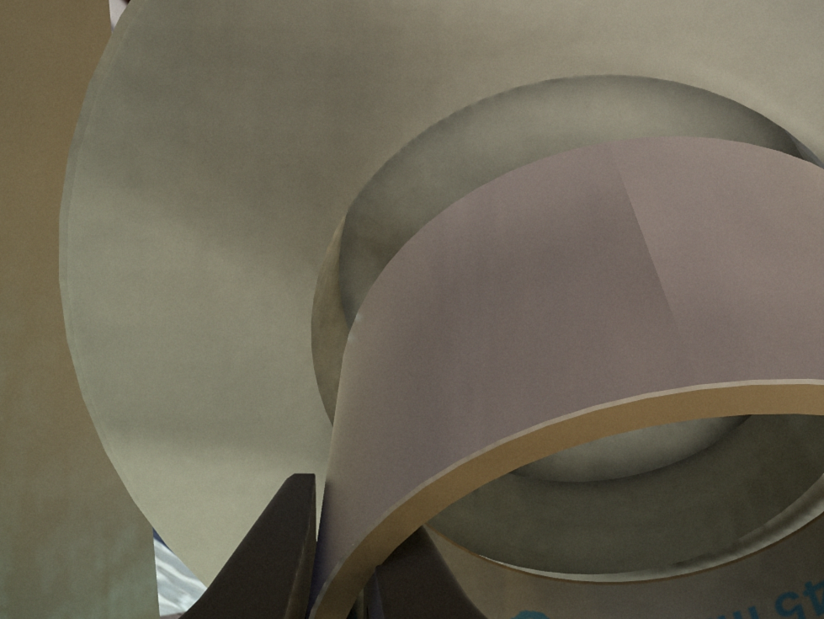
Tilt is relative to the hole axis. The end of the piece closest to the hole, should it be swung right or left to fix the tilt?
It should be swung right.
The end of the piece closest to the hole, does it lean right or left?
It leans left.
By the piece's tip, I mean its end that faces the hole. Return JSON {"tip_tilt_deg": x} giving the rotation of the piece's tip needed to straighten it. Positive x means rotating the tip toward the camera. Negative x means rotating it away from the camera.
{"tip_tilt_deg": -10}
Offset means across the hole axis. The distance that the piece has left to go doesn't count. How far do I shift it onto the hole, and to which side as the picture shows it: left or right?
5 mm to the left
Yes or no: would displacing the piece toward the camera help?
Yes
